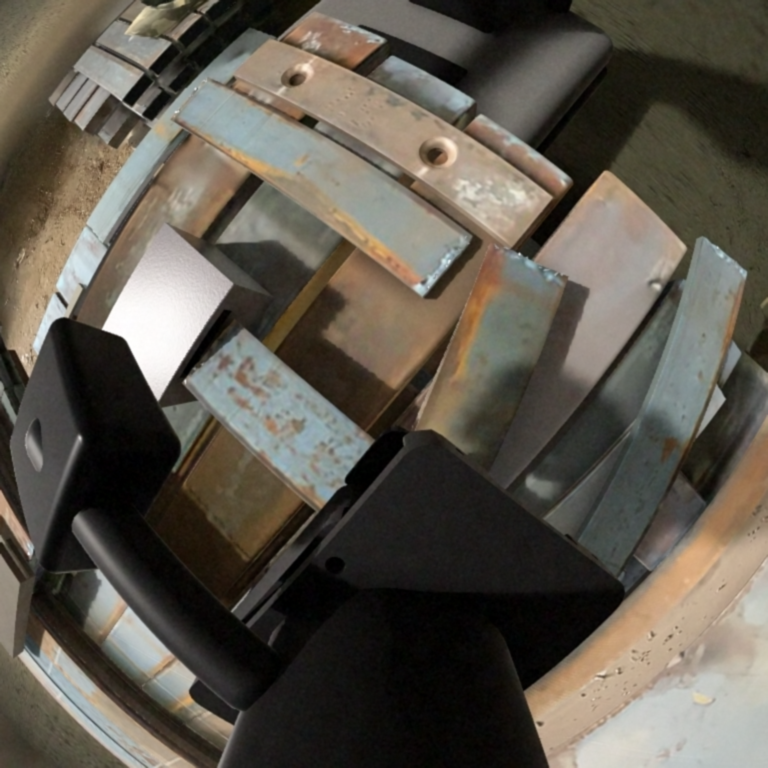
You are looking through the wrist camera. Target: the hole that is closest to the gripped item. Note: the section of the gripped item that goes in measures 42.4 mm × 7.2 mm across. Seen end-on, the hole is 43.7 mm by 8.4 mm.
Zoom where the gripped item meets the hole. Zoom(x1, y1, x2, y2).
zoom(160, 260, 380, 480)
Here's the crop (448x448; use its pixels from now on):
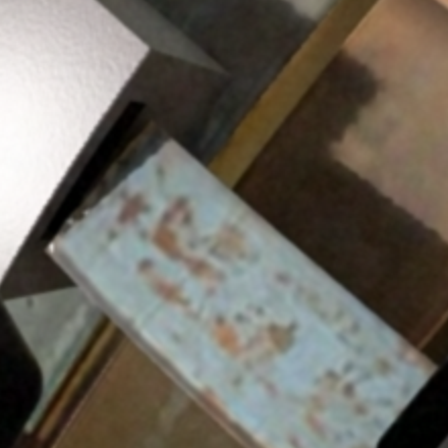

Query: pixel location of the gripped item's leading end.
(99, 186)

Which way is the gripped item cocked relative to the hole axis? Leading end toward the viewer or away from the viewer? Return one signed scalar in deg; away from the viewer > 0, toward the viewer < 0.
4

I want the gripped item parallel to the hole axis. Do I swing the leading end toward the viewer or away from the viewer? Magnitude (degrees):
toward, 4 degrees

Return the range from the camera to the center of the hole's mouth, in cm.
20.4 cm

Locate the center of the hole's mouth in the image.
(90, 172)

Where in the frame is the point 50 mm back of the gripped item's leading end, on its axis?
(236, 315)

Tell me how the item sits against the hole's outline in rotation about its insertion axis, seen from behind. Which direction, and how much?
Clockwise, 14 degrees

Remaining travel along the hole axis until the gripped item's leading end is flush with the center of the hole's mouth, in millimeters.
2.7 mm

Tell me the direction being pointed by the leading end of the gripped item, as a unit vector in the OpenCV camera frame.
[-0.77, -0.63, 0.12]

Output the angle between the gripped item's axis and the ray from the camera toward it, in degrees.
61 degrees

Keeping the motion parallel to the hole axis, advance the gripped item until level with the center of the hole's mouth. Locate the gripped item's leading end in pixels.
(93, 179)

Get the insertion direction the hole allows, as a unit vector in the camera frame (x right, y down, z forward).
[-0.76, -0.65, 0.05]

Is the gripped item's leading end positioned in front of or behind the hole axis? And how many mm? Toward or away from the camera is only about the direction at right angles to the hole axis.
behind, 4.0 mm

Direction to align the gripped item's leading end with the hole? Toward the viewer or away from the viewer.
toward

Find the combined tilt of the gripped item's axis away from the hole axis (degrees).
4 degrees
